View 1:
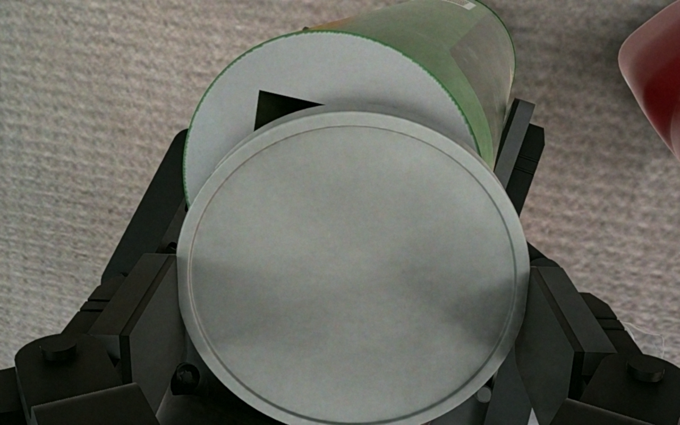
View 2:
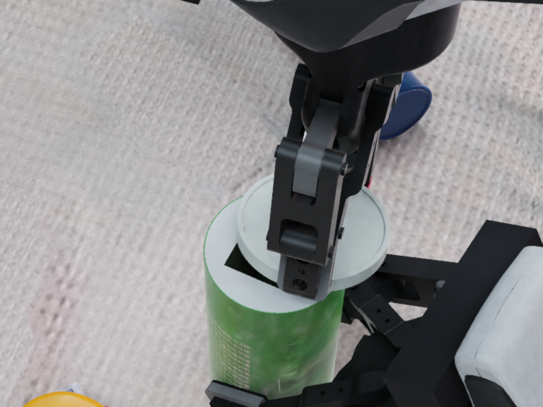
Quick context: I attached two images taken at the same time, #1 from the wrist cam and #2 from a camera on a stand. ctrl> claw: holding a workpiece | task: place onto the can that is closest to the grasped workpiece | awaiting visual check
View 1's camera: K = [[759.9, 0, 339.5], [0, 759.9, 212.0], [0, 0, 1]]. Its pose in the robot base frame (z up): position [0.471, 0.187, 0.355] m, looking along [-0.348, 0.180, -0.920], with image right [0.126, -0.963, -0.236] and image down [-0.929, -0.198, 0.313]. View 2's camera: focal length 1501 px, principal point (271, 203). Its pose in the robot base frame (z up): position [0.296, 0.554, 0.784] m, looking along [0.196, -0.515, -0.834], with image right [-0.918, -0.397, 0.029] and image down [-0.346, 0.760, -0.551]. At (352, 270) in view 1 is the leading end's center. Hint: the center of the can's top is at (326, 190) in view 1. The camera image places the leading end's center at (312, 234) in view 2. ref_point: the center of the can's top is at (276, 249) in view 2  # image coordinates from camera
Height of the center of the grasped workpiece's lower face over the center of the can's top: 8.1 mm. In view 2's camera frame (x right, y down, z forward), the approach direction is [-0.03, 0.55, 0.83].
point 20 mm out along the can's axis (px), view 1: (299, 220)
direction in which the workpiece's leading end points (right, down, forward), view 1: [0.04, -0.33, 0.94]
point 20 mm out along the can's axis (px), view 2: (278, 225)
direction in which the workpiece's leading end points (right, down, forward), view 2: [-0.09, 0.70, 0.71]
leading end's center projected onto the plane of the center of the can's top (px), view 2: (311, 243)
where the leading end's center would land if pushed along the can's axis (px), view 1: (360, 255)
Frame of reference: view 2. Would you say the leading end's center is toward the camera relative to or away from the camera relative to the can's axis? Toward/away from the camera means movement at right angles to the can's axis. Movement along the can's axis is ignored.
away
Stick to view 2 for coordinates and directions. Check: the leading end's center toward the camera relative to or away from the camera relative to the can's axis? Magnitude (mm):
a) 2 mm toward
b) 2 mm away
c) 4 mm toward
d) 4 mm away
d
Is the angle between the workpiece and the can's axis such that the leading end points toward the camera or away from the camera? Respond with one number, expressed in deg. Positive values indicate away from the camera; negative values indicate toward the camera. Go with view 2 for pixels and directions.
-11
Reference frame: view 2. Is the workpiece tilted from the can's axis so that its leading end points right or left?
left
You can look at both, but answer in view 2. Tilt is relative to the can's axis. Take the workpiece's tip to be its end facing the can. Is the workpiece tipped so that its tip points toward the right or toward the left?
Its tip points toward the left.
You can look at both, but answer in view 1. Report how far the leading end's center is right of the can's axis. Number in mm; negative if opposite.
7
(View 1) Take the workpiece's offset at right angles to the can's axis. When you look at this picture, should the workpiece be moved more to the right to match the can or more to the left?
left
